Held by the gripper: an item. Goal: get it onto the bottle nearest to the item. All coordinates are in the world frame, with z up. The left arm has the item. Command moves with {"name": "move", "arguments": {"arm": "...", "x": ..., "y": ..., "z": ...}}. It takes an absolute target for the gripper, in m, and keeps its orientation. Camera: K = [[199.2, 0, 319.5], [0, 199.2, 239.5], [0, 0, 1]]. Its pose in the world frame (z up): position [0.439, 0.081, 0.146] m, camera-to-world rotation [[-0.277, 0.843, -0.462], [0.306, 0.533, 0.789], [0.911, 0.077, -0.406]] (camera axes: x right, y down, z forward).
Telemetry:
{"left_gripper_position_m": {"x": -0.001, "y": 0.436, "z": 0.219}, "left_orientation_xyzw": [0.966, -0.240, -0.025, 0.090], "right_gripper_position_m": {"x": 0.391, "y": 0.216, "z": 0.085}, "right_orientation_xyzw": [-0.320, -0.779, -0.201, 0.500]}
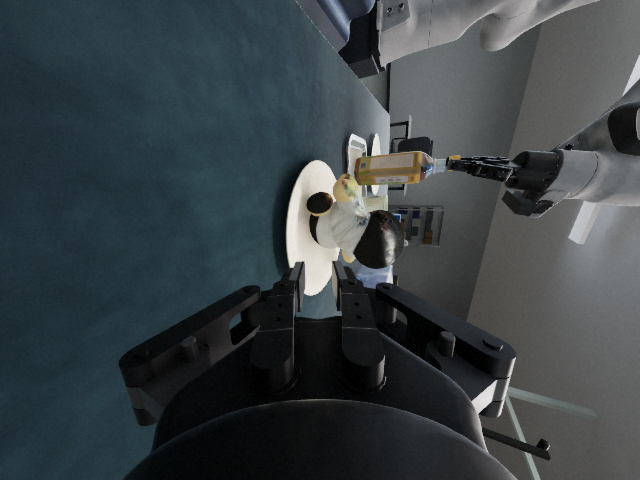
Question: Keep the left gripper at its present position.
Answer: {"name": "move", "arguments": {"arm": "left", "x": -0.001, "y": 0.436, "z": 0.219}}
